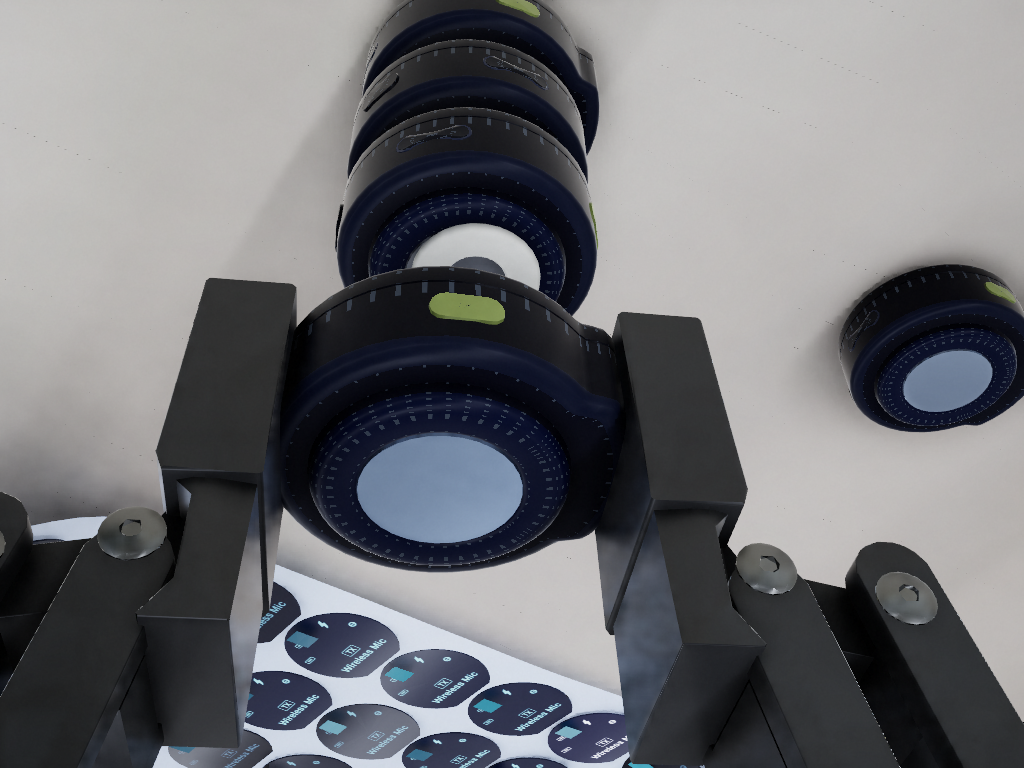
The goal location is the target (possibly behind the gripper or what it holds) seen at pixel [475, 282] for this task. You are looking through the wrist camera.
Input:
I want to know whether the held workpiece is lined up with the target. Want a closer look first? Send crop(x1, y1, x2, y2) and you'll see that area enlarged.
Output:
crop(260, 0, 850, 590)
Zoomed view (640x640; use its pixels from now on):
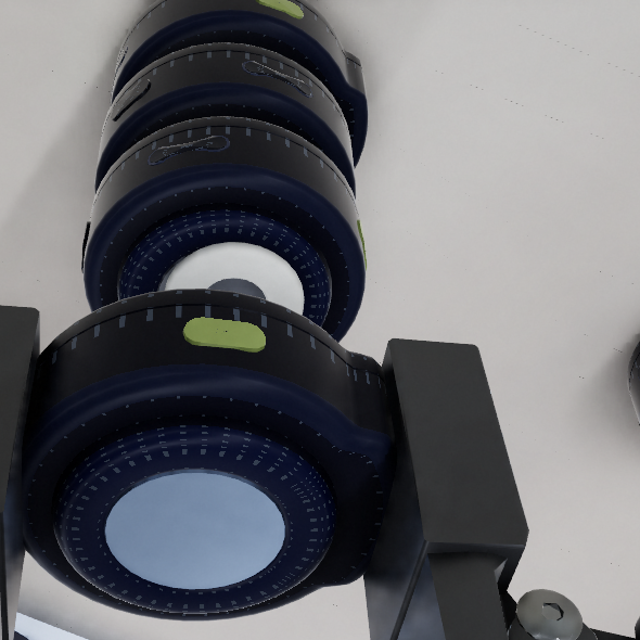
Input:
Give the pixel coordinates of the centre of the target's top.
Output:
(234, 306)
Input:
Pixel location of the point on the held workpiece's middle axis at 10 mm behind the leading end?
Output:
(207, 513)
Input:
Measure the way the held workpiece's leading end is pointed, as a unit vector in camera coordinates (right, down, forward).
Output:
[-0.04, -0.70, 0.71]
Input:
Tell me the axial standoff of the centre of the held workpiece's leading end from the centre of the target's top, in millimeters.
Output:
22.8
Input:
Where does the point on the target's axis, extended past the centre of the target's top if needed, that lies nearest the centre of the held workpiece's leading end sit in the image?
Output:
(233, 472)
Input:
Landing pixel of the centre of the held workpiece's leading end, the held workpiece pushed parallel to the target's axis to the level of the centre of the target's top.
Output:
(211, 257)
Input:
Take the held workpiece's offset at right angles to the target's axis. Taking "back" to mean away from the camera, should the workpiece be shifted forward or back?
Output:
back
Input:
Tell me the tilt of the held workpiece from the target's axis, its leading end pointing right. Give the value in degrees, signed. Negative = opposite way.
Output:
-0.9
